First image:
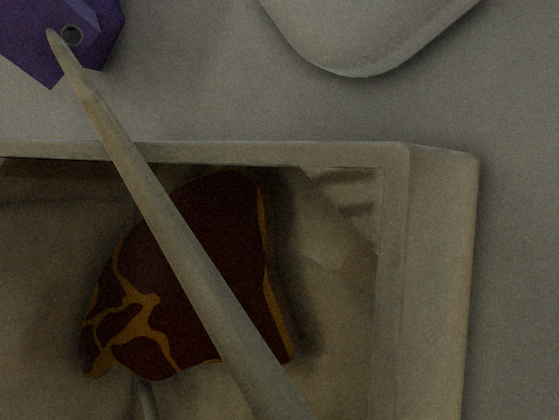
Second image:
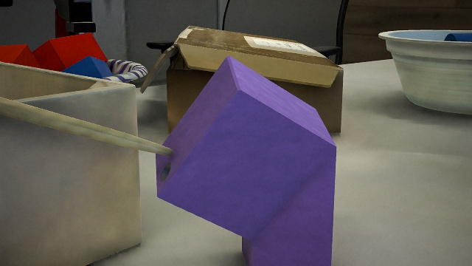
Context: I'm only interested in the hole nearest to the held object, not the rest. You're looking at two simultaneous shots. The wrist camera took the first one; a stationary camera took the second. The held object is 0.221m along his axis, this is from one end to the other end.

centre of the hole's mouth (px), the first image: (71, 35)
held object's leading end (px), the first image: (49, 31)
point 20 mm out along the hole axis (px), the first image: (72, 50)
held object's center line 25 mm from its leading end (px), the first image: (66, 58)
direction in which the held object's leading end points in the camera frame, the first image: [-0.49, -0.54, 0.68]
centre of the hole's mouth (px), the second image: (165, 172)
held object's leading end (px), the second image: (171, 152)
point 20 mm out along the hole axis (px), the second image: (109, 144)
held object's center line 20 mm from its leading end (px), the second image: (110, 135)
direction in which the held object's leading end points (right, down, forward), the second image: [0.88, 0.27, 0.38]
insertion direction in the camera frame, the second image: [0.80, 0.44, 0.40]
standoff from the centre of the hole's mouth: 1.2 mm
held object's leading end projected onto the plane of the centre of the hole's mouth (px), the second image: (174, 154)
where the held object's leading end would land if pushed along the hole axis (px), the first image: (49, 30)

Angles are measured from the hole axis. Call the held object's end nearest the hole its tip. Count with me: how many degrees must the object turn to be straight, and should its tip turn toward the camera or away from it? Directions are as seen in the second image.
2 degrees, away from the camera.

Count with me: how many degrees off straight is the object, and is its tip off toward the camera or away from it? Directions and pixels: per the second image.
2 degrees, toward the camera.

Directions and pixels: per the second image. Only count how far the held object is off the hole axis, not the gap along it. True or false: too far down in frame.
False

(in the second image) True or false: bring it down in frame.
True

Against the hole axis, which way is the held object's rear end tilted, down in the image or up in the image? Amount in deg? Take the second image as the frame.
11 deg down

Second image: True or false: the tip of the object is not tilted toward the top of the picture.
False

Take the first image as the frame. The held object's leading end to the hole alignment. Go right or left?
right

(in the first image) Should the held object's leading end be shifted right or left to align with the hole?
right

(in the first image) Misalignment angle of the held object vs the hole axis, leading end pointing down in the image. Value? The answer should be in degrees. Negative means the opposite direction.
-5

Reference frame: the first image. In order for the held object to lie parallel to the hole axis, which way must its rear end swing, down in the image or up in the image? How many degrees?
5 deg up
